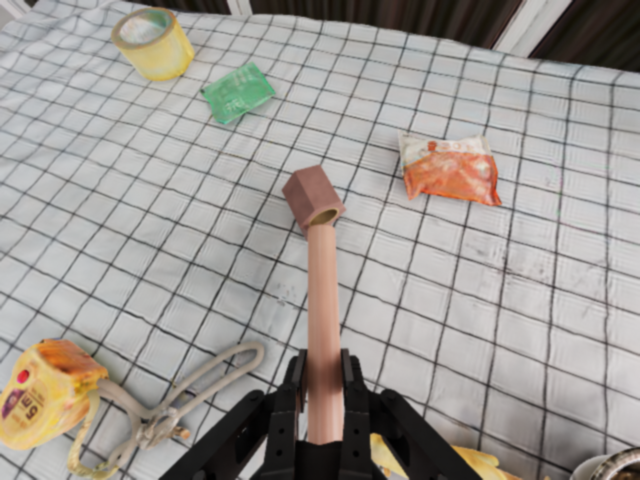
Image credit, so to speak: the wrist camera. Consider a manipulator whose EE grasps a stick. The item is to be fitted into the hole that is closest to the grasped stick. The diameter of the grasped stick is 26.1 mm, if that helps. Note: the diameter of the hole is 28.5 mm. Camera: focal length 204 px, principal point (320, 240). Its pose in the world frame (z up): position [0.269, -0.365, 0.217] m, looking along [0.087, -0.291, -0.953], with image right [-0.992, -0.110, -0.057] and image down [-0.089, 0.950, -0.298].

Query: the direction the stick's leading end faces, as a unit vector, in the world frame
[0.13, -0.99, -0.02]
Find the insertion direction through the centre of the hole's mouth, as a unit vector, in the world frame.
[0.53, -0.85, 0.00]
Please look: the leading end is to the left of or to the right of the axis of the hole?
Left
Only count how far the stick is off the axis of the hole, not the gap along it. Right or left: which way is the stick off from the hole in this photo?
It's off to the left.
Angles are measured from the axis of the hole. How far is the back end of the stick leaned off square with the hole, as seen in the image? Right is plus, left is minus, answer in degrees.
-24°
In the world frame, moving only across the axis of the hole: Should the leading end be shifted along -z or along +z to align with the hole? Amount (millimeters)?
Can't tell exactly from this view: probably between 3 mm -z and 7 mm +z. I'd look again from closer, or from another side.
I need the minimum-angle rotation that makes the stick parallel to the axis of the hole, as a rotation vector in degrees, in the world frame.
[-1, -1, 25]
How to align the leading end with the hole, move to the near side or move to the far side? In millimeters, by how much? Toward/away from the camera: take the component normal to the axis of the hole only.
Can't tell exactly from this view: somewhere between 8 mm to the near side and 4 mm to the far side. I'd look again from closer, or from another side.
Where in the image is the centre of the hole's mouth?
(323, 218)
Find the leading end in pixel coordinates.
(321, 229)
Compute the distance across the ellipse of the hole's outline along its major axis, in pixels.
30
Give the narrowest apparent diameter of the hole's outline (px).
11
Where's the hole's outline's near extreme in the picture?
(321, 212)
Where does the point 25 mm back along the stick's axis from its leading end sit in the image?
(321, 254)
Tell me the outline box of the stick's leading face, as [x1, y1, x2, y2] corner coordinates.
[307, 223, 334, 233]
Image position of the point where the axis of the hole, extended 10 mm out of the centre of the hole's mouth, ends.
(328, 226)
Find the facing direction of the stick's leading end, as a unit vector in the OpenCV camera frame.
[-0.02, -0.95, 0.32]
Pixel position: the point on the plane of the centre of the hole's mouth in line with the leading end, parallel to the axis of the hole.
(317, 222)
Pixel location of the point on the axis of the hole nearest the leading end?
(327, 225)
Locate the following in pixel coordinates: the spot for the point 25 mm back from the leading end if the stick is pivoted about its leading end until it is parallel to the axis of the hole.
(333, 251)
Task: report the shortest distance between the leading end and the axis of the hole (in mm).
7
